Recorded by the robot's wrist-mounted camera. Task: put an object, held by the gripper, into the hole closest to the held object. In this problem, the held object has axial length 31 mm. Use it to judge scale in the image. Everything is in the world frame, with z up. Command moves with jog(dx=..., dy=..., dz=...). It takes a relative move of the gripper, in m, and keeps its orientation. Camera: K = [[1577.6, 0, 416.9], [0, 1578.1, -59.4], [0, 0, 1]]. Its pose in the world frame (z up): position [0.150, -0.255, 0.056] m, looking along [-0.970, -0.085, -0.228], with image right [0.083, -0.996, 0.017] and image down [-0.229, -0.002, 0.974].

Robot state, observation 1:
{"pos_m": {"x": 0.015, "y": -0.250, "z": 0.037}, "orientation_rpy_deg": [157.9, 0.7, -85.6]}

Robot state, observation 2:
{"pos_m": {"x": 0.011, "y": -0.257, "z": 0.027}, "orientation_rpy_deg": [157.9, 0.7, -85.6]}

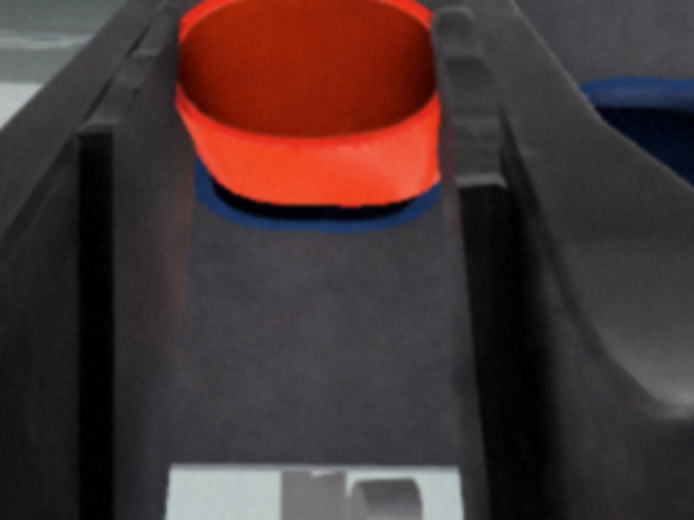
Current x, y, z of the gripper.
{"x": 0.011, "y": -0.257, "z": 0.027}
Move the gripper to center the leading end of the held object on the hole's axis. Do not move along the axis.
jog(dx=0.000, dy=0.001, dz=0.000)
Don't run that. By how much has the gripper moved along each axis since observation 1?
{"x": -0.004, "y": -0.007, "z": -0.010}
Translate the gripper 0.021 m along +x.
jog(dx=0.021, dy=0.000, dz=0.000)
